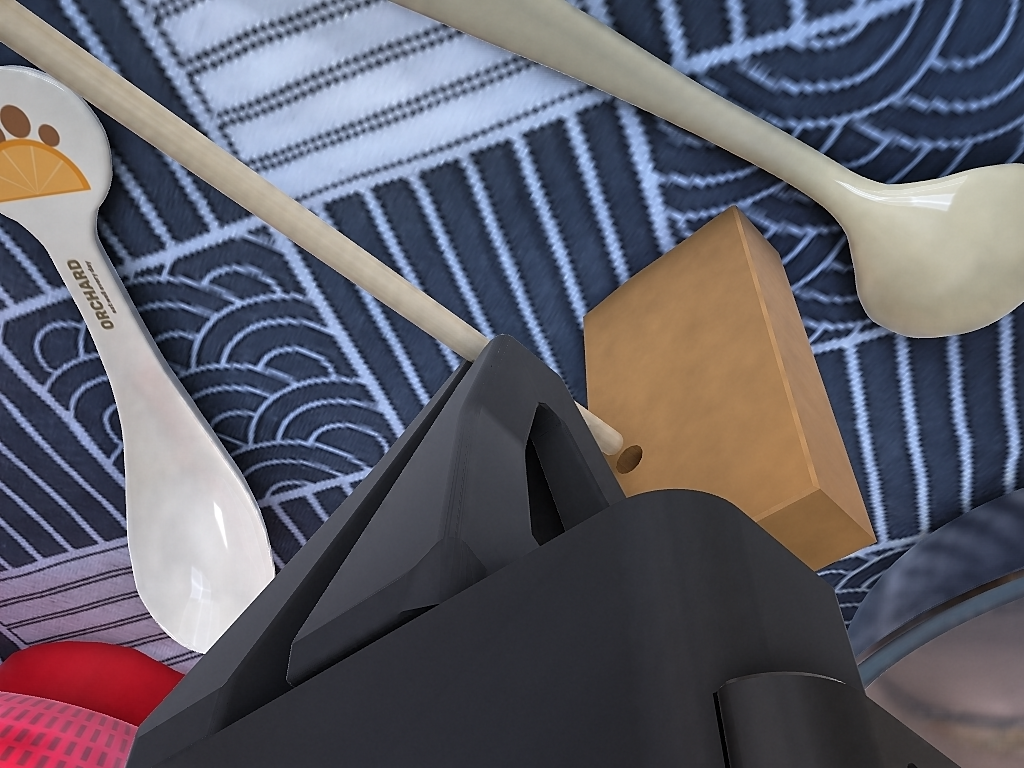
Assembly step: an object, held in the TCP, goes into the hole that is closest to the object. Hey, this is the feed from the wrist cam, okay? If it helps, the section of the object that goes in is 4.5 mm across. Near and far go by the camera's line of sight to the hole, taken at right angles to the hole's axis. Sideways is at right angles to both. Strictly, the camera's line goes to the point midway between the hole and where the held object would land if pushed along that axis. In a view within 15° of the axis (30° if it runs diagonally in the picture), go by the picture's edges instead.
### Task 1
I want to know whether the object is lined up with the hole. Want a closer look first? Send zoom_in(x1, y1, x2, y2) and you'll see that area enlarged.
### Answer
zoom_in(580, 410, 680, 510)
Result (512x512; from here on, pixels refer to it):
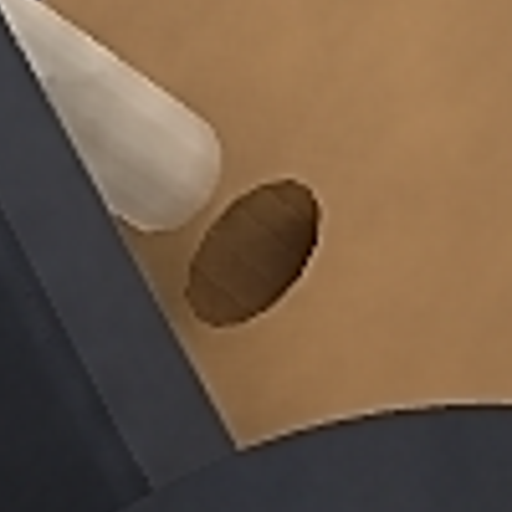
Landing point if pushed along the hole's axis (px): [256, 244]
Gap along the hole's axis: 4.0 mm
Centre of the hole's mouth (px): [252, 252]

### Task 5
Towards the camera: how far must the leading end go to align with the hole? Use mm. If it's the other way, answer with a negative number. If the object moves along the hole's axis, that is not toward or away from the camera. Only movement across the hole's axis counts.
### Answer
0.1
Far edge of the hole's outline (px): [214, 220]
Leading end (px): [182, 183]

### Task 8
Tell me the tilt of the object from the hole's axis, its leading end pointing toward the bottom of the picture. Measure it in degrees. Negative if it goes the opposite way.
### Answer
-3

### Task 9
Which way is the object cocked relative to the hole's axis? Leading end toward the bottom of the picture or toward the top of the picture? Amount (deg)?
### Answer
Up, 3°

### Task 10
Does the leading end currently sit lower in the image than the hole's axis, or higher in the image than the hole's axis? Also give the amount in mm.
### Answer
Higher, 0.3 mm
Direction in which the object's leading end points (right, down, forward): [0.69, 0.48, 0.54]
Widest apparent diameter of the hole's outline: 171 px
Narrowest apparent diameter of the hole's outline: 101 px
